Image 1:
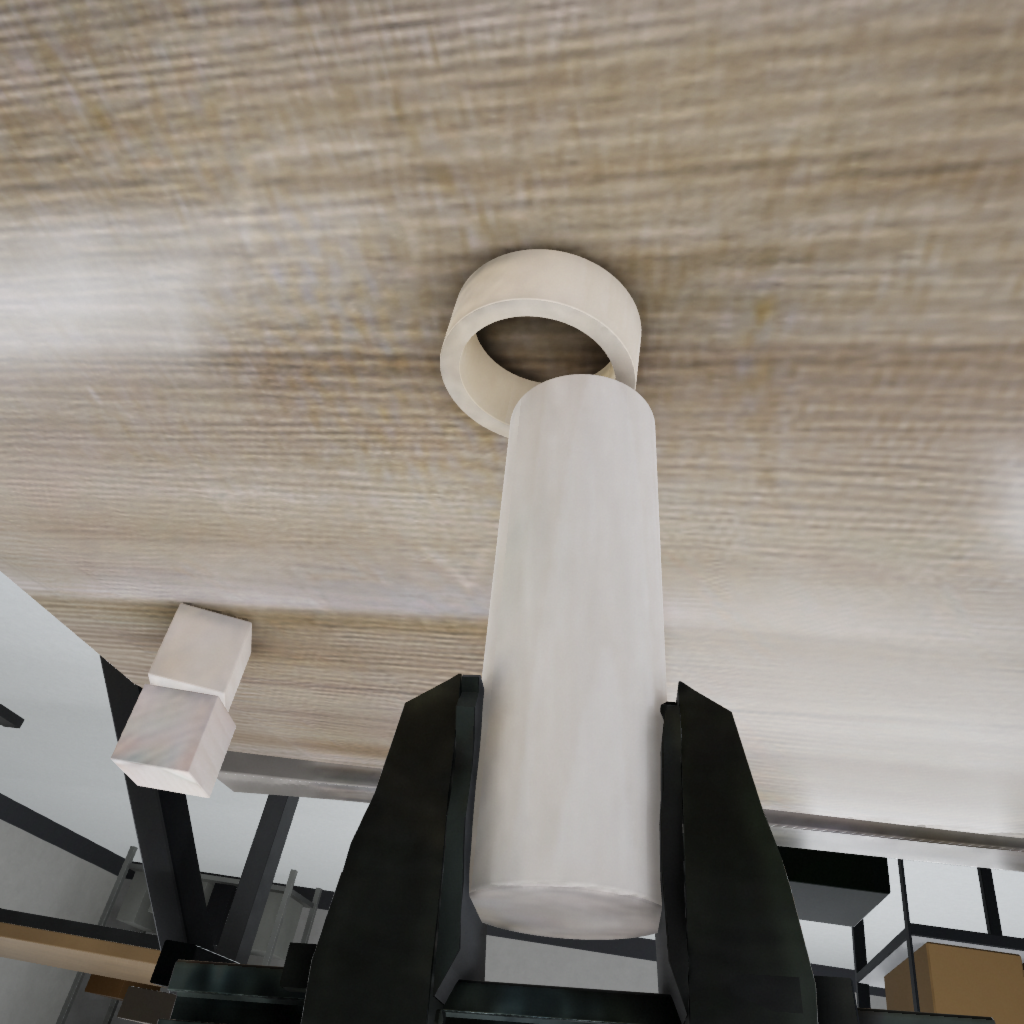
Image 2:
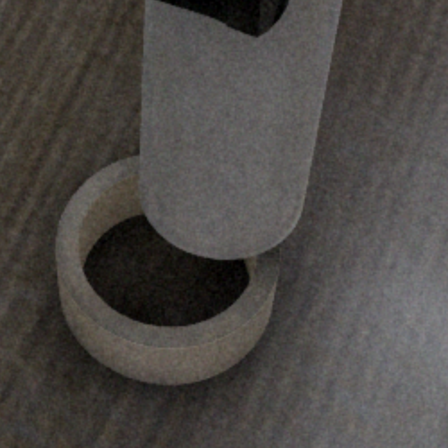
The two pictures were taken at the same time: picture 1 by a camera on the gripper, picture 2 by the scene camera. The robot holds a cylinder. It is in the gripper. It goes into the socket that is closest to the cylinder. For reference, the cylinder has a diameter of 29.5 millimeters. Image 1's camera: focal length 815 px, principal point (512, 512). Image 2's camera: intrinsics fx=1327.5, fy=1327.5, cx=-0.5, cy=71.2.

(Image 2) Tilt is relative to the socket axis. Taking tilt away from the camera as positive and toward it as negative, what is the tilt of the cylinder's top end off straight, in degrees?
+5.3°
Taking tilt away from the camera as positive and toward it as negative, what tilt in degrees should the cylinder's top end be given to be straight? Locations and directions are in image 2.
-5.3°
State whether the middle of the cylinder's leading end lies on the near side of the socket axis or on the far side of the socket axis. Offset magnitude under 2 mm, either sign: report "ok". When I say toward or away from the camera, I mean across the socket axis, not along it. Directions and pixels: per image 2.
far side
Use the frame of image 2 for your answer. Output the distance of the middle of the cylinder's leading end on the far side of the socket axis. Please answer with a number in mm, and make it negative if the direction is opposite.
+8
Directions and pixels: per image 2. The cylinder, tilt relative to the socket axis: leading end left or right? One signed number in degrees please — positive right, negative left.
-0.3
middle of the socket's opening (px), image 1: (536, 379)
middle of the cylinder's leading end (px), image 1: (582, 427)
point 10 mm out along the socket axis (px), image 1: (529, 414)
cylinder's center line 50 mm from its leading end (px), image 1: (574, 641)
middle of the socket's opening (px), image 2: (167, 245)
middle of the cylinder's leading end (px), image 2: (220, 192)
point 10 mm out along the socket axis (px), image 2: (168, 217)
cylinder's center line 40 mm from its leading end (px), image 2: (237, 42)
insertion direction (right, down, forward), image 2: [0.08, 0.60, 0.80]
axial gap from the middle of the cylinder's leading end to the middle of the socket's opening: 7 mm
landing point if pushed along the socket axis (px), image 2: (218, 213)
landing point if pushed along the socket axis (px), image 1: (586, 401)
